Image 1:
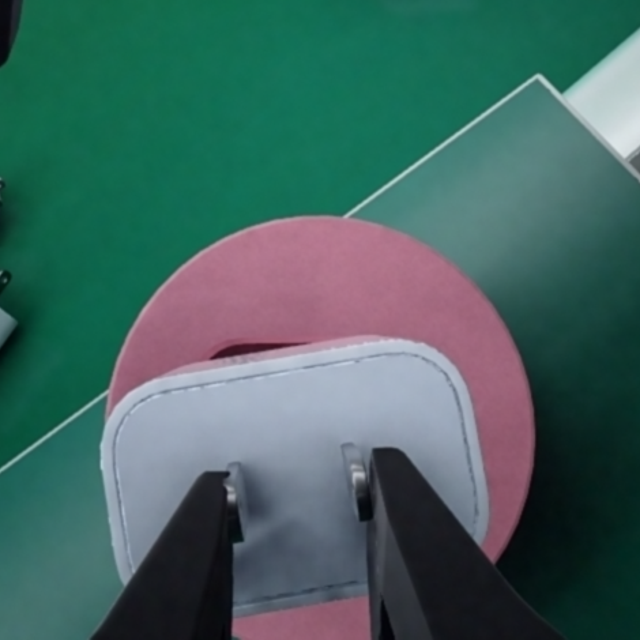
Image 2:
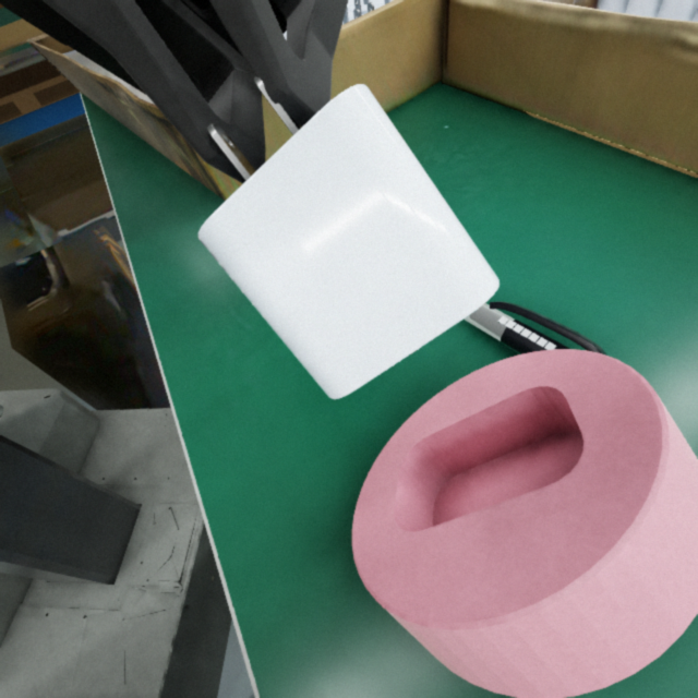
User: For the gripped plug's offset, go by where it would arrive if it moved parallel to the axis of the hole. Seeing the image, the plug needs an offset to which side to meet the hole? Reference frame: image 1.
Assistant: The right

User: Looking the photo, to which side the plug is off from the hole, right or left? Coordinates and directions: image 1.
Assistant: Left

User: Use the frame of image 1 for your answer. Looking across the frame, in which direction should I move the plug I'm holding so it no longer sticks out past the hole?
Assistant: To the right.

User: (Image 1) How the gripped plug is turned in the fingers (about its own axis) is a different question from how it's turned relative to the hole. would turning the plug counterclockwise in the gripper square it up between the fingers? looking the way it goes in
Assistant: no

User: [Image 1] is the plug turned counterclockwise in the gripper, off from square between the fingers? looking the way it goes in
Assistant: yes

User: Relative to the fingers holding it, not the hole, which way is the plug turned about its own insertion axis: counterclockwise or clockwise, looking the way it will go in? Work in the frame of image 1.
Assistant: Counterclockwise

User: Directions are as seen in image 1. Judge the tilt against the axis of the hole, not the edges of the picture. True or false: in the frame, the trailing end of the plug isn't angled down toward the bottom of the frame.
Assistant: False

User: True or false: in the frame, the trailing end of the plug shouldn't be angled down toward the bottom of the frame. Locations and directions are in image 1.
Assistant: True

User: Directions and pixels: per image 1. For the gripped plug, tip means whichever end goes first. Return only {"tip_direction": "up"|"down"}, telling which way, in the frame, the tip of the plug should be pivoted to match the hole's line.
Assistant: {"tip_direction": "down"}

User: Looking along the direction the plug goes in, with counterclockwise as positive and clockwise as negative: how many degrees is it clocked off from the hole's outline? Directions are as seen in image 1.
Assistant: 9°

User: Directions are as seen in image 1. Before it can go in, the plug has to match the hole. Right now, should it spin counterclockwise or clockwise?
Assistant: clockwise

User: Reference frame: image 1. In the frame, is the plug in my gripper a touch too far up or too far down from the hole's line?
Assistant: down

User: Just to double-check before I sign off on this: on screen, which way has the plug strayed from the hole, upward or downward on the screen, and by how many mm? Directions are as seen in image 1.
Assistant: Downward, 1 mm
